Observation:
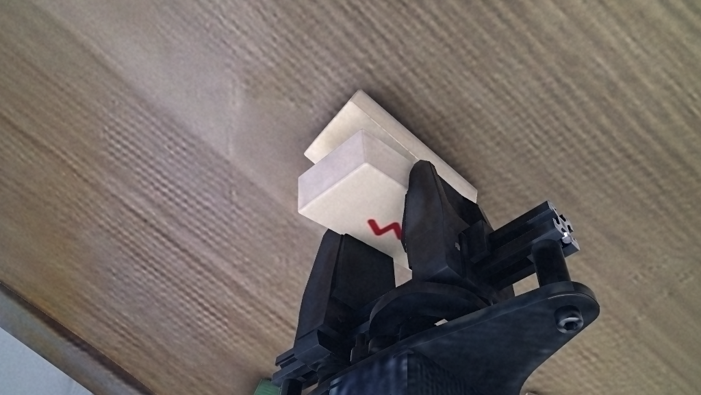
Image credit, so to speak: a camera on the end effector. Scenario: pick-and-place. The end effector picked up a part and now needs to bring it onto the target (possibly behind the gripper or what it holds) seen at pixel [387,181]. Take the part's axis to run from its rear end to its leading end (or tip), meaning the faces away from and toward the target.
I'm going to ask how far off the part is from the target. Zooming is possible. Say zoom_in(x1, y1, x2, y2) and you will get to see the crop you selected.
zoom_in(220, 10, 560, 350)
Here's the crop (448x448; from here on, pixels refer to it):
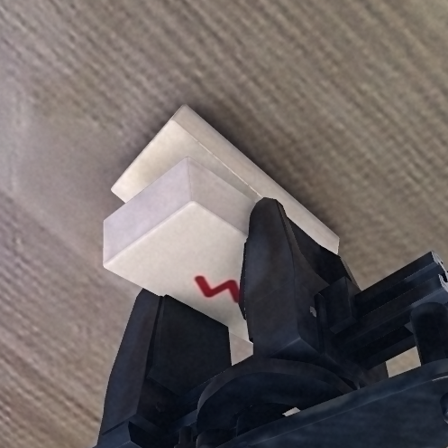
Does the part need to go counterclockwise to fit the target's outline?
Yes
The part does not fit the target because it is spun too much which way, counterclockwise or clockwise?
clockwise
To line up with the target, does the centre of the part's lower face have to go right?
No
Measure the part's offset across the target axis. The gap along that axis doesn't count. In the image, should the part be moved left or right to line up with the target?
Left
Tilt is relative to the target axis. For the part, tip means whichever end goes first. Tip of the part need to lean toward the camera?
No
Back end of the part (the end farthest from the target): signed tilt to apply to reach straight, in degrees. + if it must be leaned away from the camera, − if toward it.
-15°
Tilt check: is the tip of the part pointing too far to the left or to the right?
left
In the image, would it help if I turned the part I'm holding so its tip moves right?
Yes
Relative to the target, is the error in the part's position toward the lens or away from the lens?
Toward the lens
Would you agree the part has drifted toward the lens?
Yes
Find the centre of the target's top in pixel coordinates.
[221, 226]
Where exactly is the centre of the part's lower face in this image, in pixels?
[228, 242]
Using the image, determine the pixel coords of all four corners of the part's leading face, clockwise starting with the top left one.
[102, 219], [187, 152], [342, 261], [259, 309]
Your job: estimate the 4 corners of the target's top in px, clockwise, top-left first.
[170, 116], [339, 262], [265, 323], [108, 190]
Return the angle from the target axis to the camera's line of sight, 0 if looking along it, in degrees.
30°
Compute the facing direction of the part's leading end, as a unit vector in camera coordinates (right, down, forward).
[-0.06, -0.77, 0.64]
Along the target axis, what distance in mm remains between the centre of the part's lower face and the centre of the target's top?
16 mm
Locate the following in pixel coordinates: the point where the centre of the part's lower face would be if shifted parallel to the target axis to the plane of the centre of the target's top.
[238, 215]
